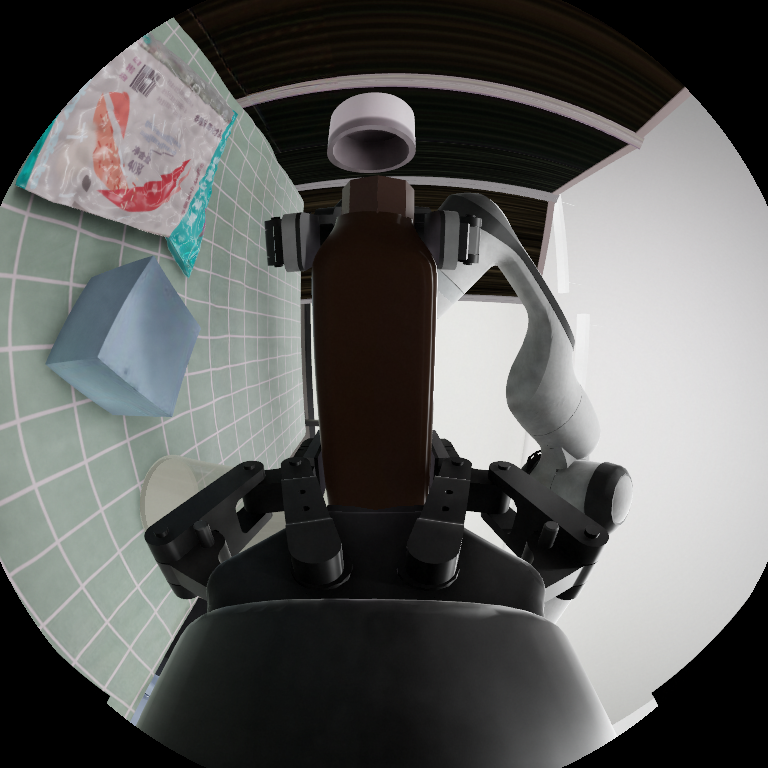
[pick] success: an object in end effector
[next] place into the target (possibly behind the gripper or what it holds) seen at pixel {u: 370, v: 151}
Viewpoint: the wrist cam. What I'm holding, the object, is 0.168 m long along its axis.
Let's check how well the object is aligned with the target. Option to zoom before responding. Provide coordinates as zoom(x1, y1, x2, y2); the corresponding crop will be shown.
zoom(190, 120, 560, 490)
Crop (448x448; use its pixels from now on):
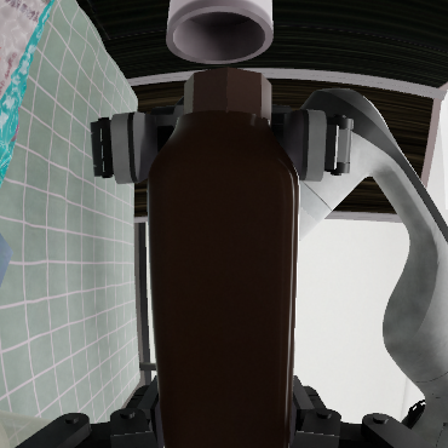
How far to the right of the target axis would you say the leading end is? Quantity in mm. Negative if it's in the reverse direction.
3.1
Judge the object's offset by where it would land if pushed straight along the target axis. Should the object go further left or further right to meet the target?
left
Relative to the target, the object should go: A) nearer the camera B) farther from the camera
A
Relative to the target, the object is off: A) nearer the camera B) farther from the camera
B
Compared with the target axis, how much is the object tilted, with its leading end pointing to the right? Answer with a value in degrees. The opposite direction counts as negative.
1
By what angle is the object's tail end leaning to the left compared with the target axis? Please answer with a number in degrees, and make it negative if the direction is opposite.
1
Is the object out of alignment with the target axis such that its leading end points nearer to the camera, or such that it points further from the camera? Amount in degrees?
7° nearer
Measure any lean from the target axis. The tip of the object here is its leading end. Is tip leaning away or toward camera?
toward
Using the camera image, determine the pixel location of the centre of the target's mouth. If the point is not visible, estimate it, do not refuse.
(219, 38)
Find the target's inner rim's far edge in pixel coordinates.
(219, 60)
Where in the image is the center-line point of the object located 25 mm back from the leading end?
(227, 148)
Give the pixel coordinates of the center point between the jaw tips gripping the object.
(226, 399)
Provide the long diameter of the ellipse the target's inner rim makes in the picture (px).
93
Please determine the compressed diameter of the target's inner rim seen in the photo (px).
48
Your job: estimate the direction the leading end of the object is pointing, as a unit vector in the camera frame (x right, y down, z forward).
[0.01, -0.95, -0.30]
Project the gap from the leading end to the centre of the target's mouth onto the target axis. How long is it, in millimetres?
15.6 mm
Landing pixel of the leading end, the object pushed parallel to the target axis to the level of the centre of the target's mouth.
(227, 48)
